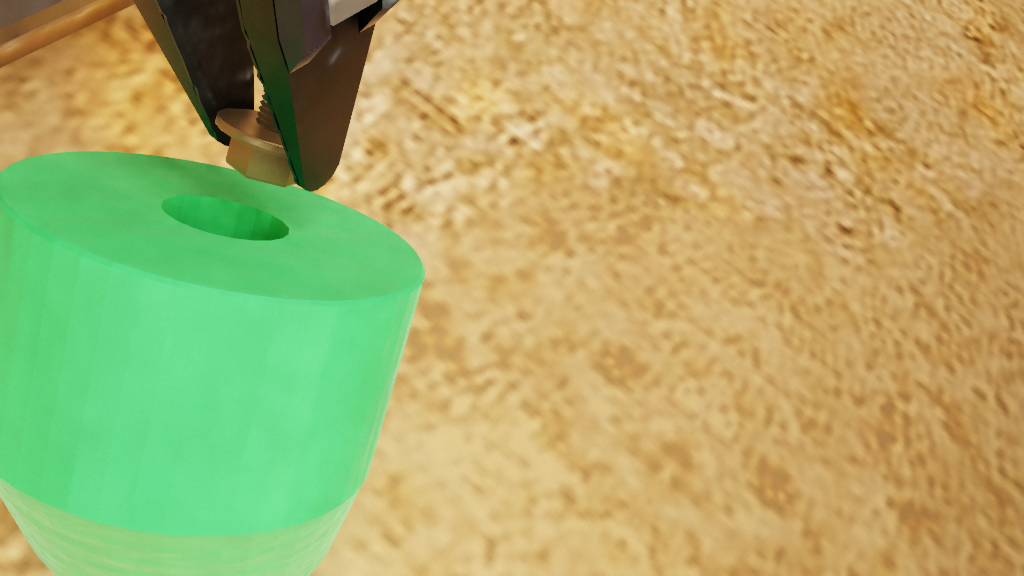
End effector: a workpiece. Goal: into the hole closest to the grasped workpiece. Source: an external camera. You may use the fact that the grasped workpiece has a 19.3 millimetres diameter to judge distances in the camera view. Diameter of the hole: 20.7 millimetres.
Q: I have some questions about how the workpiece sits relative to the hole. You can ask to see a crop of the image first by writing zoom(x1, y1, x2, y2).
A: zoom(60, 0, 400, 340)
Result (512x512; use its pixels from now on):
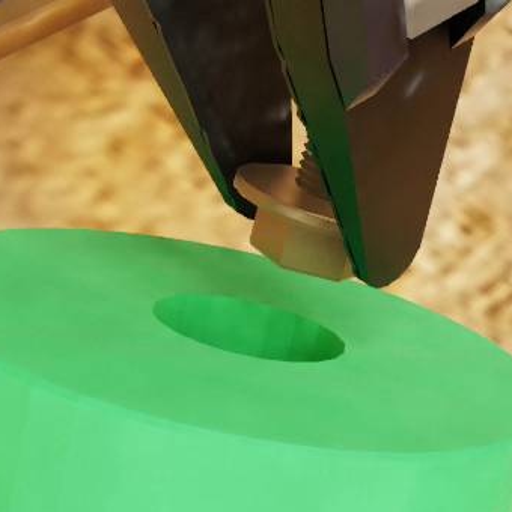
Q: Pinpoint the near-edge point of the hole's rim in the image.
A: (243, 355)
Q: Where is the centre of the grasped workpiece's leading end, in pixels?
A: (308, 261)
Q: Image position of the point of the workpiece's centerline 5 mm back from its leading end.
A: (319, 219)
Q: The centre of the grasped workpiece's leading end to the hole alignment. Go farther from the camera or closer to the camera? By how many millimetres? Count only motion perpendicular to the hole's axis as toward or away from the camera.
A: 4.2 mm closer
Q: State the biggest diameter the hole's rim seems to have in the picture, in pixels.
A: 196
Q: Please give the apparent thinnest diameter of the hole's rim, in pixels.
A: 54
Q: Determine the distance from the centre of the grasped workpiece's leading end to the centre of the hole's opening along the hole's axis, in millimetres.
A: 7.8
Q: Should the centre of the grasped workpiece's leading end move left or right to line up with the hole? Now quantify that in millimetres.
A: 4.5 mm left
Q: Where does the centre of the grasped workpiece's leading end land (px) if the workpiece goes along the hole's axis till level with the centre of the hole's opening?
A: (293, 326)
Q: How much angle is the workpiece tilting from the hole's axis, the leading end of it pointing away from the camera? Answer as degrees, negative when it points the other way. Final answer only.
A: 3
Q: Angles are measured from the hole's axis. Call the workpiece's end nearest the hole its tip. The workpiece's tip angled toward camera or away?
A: away
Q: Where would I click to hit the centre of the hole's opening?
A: (250, 327)
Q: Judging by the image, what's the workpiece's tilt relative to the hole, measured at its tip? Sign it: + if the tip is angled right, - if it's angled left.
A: -2°
